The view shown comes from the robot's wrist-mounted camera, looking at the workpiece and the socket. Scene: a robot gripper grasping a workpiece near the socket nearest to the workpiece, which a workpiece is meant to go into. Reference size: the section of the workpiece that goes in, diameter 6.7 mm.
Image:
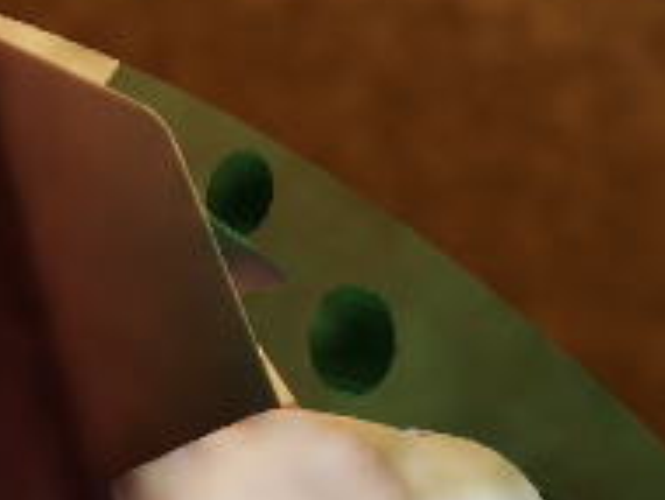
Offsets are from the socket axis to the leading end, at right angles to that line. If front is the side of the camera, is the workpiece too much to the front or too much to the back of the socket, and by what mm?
Too much to the back, 2.7 mm.
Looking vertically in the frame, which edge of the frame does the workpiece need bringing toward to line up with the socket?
The bottom edge
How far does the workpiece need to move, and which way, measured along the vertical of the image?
3.3 mm toward the bottom
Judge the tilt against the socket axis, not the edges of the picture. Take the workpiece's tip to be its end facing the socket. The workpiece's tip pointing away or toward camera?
away
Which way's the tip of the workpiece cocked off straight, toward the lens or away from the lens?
Away
